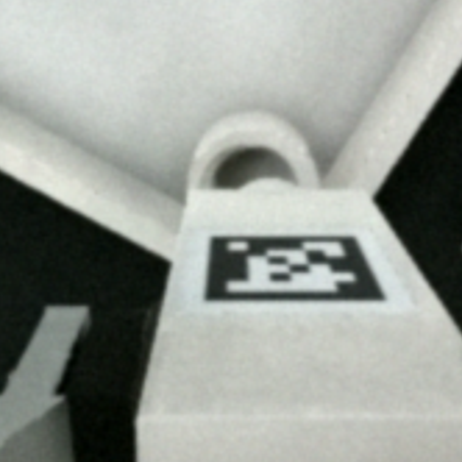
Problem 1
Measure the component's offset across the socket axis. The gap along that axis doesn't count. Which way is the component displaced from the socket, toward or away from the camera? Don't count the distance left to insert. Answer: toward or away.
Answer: away
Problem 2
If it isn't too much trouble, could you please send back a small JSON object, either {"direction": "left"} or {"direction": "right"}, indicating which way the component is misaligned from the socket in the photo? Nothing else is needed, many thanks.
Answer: {"direction": "right"}
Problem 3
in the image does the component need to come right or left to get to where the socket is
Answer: left
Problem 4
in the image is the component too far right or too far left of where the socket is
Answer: too far right
